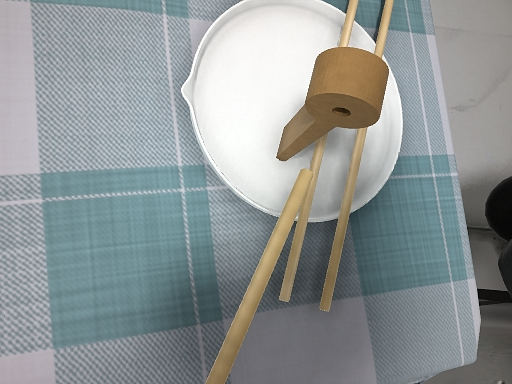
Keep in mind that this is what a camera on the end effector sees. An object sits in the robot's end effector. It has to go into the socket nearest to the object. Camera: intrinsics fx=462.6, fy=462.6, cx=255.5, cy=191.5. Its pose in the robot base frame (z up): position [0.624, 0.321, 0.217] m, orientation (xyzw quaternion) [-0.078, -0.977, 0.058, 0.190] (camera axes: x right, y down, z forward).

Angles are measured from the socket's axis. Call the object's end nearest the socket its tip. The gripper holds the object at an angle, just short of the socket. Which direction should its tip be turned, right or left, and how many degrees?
Left, 8.1 degrees

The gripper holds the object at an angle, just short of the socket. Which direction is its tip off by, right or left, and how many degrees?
Right, 8.1 degrees

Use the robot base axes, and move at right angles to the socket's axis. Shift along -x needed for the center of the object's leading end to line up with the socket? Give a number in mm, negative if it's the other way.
+7

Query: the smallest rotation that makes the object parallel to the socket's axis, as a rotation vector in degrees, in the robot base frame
[-8, 4, 13]

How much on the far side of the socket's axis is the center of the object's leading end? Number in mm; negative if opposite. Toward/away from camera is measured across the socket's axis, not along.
-3

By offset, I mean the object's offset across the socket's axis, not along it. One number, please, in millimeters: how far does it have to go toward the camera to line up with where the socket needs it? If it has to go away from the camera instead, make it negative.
-3 mm

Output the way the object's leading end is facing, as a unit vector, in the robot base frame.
[-0.63, -0.76, -0.16]

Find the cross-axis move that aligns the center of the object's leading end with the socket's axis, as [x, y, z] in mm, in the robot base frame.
[-6.6, 3.3, 0.6]

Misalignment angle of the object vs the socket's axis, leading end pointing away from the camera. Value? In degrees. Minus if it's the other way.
+14.0

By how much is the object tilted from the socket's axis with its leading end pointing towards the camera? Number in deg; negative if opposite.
-14.0

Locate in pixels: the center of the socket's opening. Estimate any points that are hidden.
(341,112)

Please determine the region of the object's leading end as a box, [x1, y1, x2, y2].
[300, 167, 313, 176]

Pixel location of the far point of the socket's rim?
(340,116)

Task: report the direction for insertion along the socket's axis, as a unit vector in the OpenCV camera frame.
[0.25, -0.94, 0.24]

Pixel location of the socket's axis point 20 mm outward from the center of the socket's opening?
(329,162)

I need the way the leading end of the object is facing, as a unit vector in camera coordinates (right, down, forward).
[0.39, -0.80, 0.45]

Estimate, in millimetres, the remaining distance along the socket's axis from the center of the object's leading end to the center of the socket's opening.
26 mm

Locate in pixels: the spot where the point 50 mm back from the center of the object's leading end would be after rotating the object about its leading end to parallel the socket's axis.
(272,316)

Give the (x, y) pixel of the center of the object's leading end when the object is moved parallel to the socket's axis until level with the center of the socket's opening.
(323,104)
